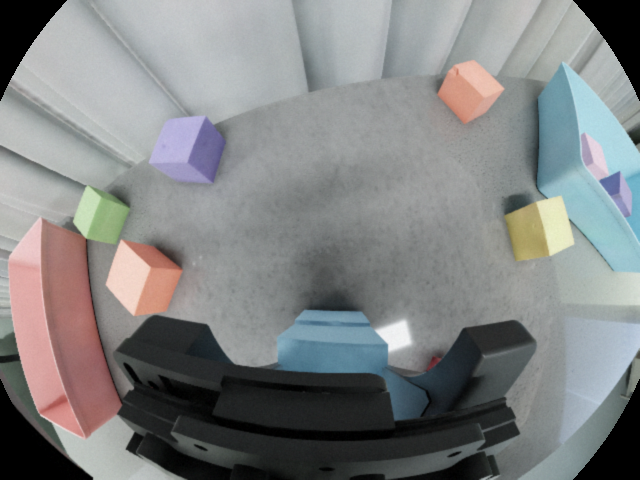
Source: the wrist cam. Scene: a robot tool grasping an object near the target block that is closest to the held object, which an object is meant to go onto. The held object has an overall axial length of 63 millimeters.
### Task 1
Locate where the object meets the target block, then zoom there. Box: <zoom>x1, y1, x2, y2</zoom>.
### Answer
<zoom>250, 290, 400, 440</zoom>
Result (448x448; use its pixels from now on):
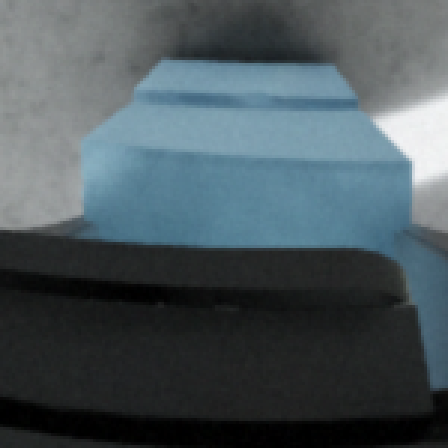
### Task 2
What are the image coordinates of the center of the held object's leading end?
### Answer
(242, 214)
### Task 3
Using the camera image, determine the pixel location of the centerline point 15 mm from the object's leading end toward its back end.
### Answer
(242, 231)
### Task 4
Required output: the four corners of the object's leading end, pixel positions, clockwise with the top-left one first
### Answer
(130, 102), (362, 107), (351, 313), (126, 307)
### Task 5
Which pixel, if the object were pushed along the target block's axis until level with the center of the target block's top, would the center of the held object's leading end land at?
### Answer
(242, 211)
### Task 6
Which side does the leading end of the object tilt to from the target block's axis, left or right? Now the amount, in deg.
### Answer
0°
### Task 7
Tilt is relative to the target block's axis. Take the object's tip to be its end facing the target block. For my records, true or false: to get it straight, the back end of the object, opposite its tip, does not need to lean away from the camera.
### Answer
False
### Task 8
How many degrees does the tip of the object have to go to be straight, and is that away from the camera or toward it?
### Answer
4°, toward the camera
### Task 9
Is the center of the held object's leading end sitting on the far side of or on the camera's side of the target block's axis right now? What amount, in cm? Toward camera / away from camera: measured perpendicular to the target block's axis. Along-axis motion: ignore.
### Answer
0.09 cm to the far side
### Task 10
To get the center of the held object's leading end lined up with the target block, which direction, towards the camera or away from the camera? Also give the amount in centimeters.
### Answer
0.09 cm towards
